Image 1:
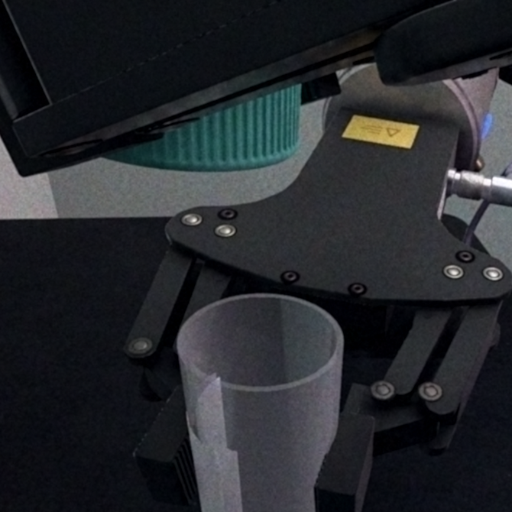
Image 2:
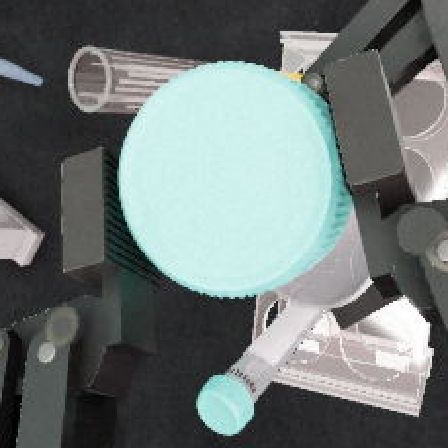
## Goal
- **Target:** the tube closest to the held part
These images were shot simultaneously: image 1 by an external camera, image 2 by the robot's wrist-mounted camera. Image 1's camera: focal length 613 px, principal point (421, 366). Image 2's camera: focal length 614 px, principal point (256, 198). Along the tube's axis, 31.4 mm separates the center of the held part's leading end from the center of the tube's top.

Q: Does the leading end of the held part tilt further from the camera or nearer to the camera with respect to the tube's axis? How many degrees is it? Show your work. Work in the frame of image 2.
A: If it were straight, the held part would be seen about 21° from end-on
It's seen about 16° from end-on
Its back end leans 21 - 16 = 5° nearer to the camera, so its leading end points further from the camera
Final answer: 5 degrees further

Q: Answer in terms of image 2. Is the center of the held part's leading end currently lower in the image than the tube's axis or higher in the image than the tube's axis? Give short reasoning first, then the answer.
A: Leading end at (248, 179), tube at (314, 243)
Gap along the axis ≈ 31.4 mm
Pushed straight on, it lands at (301, 175)
Its miss has a component of 68.4 px toward the top of the picture
Scale that way ≈ 4.83 px/mm
Offset = 68.4 / 4.83 = 14.2 mm
Final answer: higher
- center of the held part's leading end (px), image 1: (183, 132)
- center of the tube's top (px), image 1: (262, 337)
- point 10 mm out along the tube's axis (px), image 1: (260, 288)
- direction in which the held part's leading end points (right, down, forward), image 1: [-0.17, 0.81, 0.56]
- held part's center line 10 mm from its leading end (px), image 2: (229, 180)
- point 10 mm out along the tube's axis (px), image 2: (301, 249)
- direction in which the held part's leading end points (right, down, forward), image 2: [0.27, -0.04, 0.96]
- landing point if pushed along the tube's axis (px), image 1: (202, 306)

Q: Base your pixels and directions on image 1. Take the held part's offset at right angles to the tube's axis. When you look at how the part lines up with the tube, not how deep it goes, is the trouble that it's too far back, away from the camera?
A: Yes
